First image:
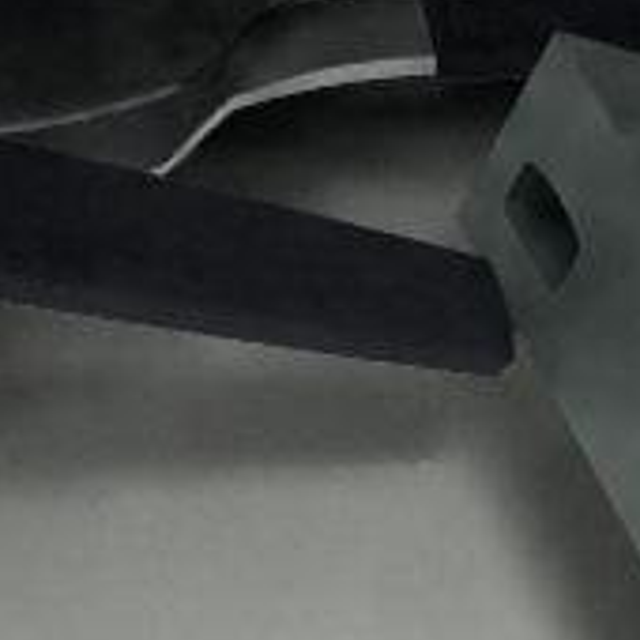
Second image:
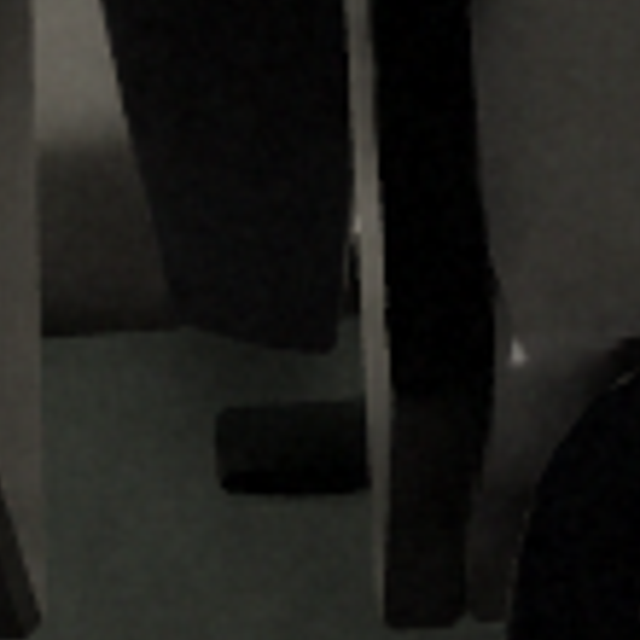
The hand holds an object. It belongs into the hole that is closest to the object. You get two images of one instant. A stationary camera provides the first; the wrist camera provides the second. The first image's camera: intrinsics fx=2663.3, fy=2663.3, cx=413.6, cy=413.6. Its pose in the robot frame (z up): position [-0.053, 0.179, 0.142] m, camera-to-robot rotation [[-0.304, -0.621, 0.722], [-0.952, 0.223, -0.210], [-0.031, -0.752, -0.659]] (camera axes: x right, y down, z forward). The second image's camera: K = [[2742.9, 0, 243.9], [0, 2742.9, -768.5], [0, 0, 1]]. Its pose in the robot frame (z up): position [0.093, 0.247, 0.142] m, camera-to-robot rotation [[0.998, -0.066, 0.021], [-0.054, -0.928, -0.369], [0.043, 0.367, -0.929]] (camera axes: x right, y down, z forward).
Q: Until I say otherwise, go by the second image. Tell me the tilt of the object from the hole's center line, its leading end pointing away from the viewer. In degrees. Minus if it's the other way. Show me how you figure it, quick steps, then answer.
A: Leading end at (258, 321)
30 mm back along its center line: (242, 115)
If it were straight, that would be at (244, 118)
The difference has a component of 2.8 px away from the viewer
At about 19.56 px/mm, that's 2.8 / 19.56 = 0.1 mm
Its rear end leans asin(0.1 / 30) = 0° that way
=> 0
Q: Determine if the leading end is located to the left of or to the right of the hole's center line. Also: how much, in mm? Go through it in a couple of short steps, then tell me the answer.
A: Leading end at (258, 321), hole at (319, 448)
Gap along the axis ≈ 0.9 mm
Pushed straight in, it lands at (258, 326)
Its miss has a component of 55.9 px to the left
Scale that way ≈ 17.36 px/mm
Offset = 55.9 / 17.36 = 3.2 mm
=> Left, 3.2 mm
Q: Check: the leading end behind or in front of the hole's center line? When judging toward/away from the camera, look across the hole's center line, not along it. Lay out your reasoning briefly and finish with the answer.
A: The second image: leading end at (258, 321), hole at (319, 448)
The first image: leading end at (504, 319), hole at (542, 223)
Let g be the gap along the axis, d the offset away from the second image's camera, and s the offset to the right in the second image
s ≈ -3.2 mm
In the second image it looks 6.8 mm out along the axis: 0.27 g + 0.96 d + 0.03 s = 6.8
In the first image it looks 1.1 mm out along the axis: 0.85 g + 0.26 d + 0.46 s = 1.1
Solving: g = 0.9 mm, d = 6.9 mm
=> Behind
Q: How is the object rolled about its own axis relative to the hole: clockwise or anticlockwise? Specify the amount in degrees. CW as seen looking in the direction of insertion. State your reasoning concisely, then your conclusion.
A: Across its leading end, its midline runs from (177, 303) to (339, 338)
Matched to the hole, that would run from (175, 326) to (340, 315)
So it's rolled about 16° clockwise
=> Clockwise, 16°
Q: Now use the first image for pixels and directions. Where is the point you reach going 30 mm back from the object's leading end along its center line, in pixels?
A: (140, 243)
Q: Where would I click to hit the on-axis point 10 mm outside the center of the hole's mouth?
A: (428, 196)
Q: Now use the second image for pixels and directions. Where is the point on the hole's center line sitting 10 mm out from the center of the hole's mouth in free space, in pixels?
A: (318, 392)
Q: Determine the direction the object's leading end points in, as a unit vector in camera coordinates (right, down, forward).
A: [0.03, 0.64, 0.76]
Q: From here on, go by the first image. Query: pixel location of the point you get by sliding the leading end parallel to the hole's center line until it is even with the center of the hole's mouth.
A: (514, 321)
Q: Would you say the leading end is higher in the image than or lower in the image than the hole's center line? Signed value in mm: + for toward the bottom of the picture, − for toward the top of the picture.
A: 7.6
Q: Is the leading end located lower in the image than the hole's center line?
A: Yes
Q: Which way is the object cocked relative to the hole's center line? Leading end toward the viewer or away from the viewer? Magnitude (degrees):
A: 0°
